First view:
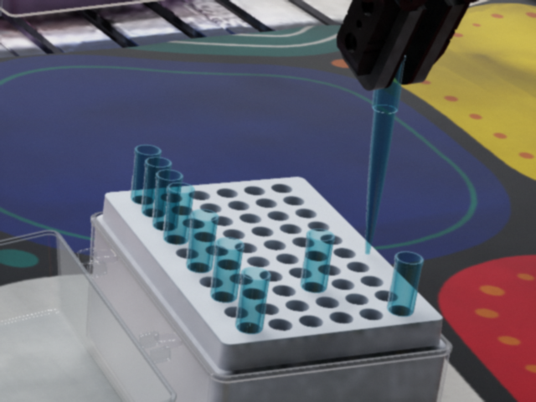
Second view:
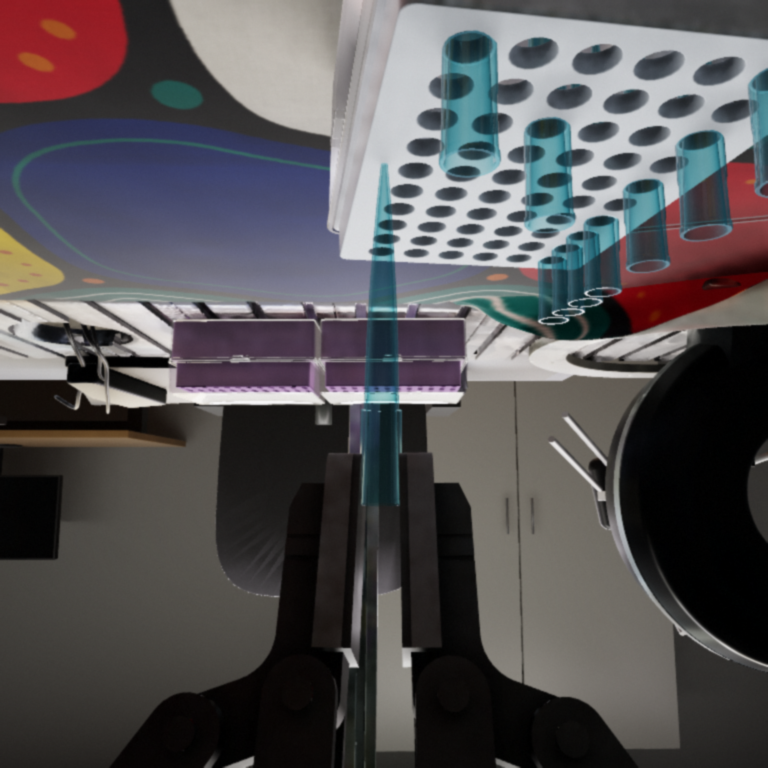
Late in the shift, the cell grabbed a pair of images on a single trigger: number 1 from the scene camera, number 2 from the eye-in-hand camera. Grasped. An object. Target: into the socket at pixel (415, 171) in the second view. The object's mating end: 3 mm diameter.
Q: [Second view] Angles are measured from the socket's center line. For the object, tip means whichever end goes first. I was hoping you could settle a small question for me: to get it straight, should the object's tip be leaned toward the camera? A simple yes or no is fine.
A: No

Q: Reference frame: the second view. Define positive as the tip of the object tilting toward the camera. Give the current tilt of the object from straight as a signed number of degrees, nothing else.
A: 2

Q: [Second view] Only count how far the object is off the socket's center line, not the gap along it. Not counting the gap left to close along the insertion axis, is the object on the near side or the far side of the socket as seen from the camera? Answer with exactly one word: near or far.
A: near

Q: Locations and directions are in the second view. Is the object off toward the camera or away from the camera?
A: toward the camera

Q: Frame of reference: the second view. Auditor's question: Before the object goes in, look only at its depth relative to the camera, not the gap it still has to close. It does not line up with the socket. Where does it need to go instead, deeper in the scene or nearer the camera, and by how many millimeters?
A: Deeper in the scene, 3.7 mm

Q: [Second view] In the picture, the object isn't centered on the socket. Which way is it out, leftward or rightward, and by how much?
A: Leftward, 6.7 mm
